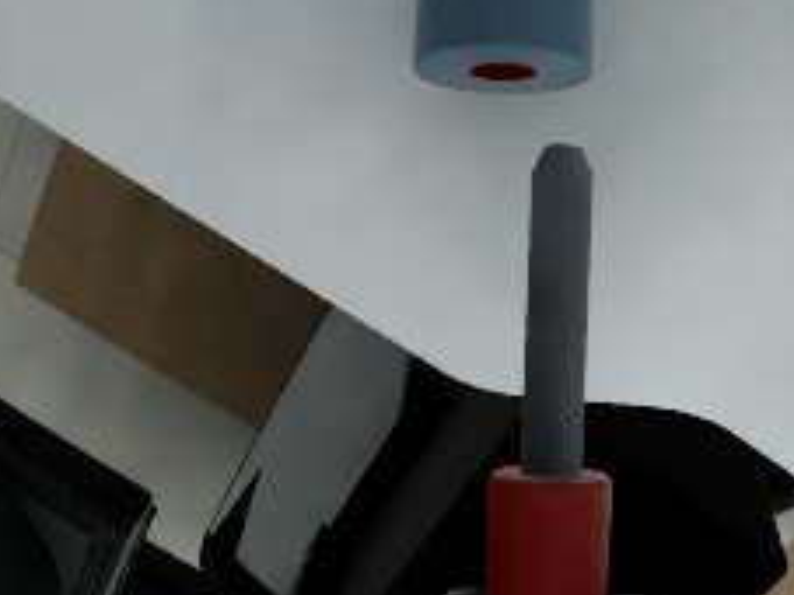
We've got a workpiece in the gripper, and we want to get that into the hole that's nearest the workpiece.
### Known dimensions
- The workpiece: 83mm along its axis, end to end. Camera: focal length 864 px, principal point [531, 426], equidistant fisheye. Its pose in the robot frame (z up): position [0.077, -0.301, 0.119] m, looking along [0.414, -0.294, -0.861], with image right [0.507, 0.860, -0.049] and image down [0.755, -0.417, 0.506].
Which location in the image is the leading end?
[563, 147]
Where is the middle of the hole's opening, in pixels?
[502, 72]
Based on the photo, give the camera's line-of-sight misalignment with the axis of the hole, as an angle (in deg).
74
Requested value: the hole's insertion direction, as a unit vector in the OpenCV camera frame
[0.03, -0.99, -0.13]
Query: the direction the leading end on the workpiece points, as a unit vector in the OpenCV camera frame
[0.04, -1.00, -0.09]
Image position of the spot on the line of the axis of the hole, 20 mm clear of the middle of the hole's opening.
[498, 212]
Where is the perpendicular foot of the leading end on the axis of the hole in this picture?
[500, 151]
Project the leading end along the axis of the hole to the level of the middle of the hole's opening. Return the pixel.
[565, 66]
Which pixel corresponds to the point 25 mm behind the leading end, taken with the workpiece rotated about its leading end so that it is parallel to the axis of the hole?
[558, 334]
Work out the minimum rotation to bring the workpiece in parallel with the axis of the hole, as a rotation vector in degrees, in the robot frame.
[1, 2, 1]
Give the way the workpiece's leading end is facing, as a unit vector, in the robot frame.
[-0.77, 0.47, -0.43]
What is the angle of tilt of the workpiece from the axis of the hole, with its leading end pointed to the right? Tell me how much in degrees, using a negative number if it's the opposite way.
1
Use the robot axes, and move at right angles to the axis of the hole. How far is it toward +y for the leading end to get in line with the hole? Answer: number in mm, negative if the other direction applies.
-8
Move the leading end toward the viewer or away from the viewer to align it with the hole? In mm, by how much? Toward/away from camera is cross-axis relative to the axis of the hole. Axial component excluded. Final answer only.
4 mm away
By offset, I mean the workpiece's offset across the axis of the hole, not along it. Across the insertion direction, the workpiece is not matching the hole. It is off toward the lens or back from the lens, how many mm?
Toward the lens, 4 mm.
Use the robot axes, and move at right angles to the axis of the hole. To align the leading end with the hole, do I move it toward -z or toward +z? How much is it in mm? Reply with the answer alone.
3 mm -z
